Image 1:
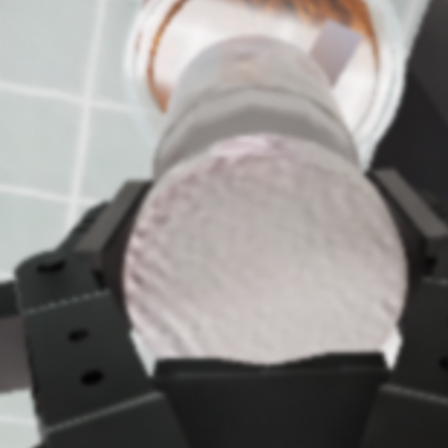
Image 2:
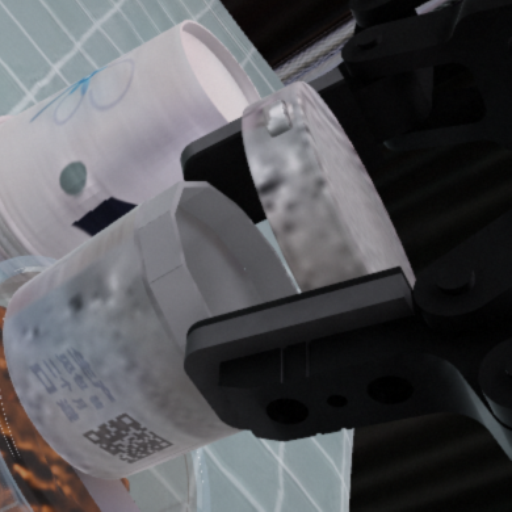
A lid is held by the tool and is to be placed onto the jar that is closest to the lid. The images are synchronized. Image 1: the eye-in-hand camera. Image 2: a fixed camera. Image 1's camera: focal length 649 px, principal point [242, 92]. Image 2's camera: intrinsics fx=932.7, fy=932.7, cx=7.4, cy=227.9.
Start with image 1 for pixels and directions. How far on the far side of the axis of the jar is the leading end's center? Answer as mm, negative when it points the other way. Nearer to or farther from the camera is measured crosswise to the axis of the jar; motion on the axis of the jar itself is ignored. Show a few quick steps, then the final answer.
Image 1: leading end at [263, 257], jar at [257, 200]
Image 2: leading end at [311, 237], jar at [248, 284]
Let g be the gap along the axis, d the offset away from image 1's camera, and s the offset to the right in image 1
s ≈ 0.3 mm
In image 1 it looks 11.7 mm out along the axis: 0.57 g + 0.82 d = 11.7
In image 2 it looks 14.2 mm out along the axis: 0.93 g - 0.23 d - 0.28 s = 14.2
Solving: g = 16.1 mm, d = 3.1 mm
So: 3.1
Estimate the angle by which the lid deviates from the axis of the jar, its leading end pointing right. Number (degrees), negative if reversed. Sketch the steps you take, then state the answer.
Leading end at [263, 257]
10 mm back along its center line: [264, 285]
If it were straight, that would be at [265, 291]
The difference has a component of 0.6 px left
At about 5.2 px/mm, that's 0.6 / 5.2 = 0.1 mm
Its tail end leans asin(0.1 / 10) = 1° that way, so its leading end points right
So: 1
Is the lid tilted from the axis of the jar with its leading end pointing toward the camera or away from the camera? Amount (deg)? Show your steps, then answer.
Leading end at [263, 257]
10 mm back along its center line: [264, 285]
If it were straight, that would be at [265, 291]
The difference has a component of 5.8 px toward the camera
At about 4.03 px/mm, that's 5.8 / 4.03 = 1.4 mm
Its tail end leans asin(1.4 / 10) = 8° that way, so its leading end points away from the camera
So: away, 8°
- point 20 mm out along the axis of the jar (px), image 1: [261, 258]
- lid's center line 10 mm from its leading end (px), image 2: [363, 215]
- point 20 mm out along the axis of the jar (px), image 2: [339, 236]
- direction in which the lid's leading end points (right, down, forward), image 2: [-0.80, 0.40, 0.46]
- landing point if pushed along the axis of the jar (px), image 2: [239, 276]
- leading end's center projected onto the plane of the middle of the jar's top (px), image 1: [259, 211]
